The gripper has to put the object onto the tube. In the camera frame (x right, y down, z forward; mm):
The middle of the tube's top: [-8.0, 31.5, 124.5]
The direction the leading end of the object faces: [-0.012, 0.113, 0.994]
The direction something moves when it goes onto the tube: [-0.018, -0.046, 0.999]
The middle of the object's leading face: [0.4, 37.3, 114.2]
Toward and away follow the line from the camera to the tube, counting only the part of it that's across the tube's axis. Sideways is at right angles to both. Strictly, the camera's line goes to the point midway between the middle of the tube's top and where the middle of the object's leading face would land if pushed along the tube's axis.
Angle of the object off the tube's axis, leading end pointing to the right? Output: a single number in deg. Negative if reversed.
1

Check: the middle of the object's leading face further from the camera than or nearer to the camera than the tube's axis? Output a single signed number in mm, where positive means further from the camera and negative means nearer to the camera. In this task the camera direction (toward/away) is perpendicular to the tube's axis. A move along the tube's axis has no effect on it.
5.0

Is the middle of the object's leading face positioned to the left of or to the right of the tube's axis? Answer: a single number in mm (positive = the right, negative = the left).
8.4

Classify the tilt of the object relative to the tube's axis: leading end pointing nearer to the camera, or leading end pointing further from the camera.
further
